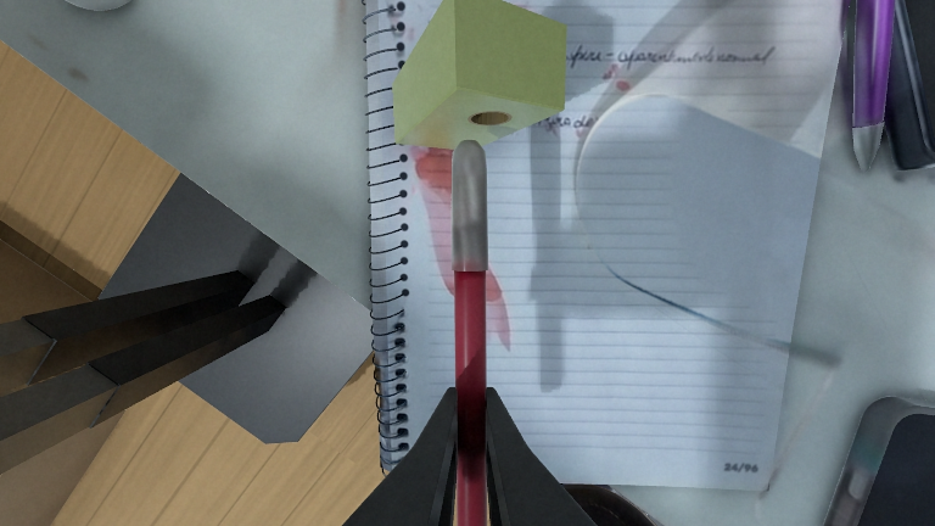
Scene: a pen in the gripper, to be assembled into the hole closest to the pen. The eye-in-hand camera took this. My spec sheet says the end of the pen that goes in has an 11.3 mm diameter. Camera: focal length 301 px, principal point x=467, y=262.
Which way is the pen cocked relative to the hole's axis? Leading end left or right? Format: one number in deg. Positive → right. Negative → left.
0

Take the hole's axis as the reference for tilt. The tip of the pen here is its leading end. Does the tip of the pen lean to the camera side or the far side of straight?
It leans to the far side, by 5°.

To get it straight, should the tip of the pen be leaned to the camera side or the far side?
Lean it 5° to the camera side.

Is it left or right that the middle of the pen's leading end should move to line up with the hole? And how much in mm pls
7 mm right

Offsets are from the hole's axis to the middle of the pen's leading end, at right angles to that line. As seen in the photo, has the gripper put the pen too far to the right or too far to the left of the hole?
It has put it too far to the left.

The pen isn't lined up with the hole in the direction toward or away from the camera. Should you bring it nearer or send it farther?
Farther

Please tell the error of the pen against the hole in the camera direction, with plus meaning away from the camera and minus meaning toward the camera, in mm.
-4 mm
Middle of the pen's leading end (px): x=469, y=141
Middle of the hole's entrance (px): x=489, y=118
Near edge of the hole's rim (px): x=490, y=112
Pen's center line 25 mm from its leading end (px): x=469, y=221
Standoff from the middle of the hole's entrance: 8 mm
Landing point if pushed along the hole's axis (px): x=468, y=115
